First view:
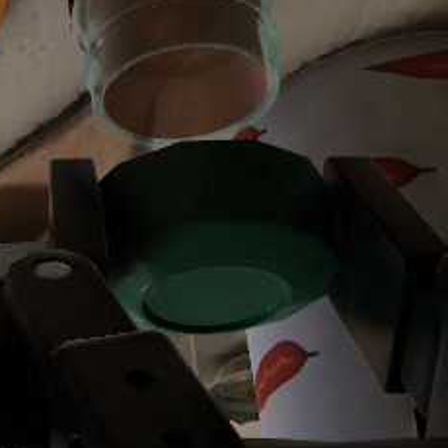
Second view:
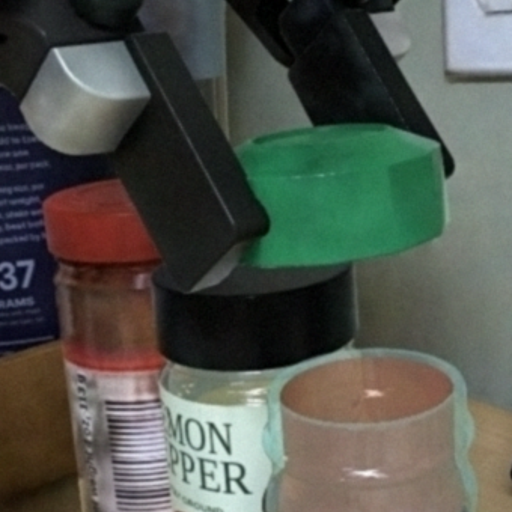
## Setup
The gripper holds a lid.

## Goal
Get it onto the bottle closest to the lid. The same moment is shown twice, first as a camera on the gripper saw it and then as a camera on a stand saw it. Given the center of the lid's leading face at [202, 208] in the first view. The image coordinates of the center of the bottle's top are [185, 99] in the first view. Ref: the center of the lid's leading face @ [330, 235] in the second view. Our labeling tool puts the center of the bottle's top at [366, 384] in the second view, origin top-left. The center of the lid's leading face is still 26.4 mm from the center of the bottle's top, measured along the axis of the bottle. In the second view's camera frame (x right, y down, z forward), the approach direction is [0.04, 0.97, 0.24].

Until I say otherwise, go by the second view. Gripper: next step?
Tilt the lid's tail end 3° right, pivoting on its leading end. Move the lid 5 mm right and 3 mm toward the camera. Then slide it straight on.

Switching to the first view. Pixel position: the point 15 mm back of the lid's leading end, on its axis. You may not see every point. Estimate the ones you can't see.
[212, 288]

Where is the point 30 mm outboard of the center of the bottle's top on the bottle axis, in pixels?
[206, 243]

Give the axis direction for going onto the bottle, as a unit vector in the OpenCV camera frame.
[-0.03, -0.86, 0.51]

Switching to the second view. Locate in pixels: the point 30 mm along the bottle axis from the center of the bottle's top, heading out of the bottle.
[358, 218]

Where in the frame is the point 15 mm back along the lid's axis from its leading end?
[321, 149]

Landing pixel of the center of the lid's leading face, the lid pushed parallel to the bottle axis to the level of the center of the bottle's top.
[338, 378]

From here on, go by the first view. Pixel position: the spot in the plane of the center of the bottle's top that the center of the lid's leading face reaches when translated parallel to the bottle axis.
[183, 80]
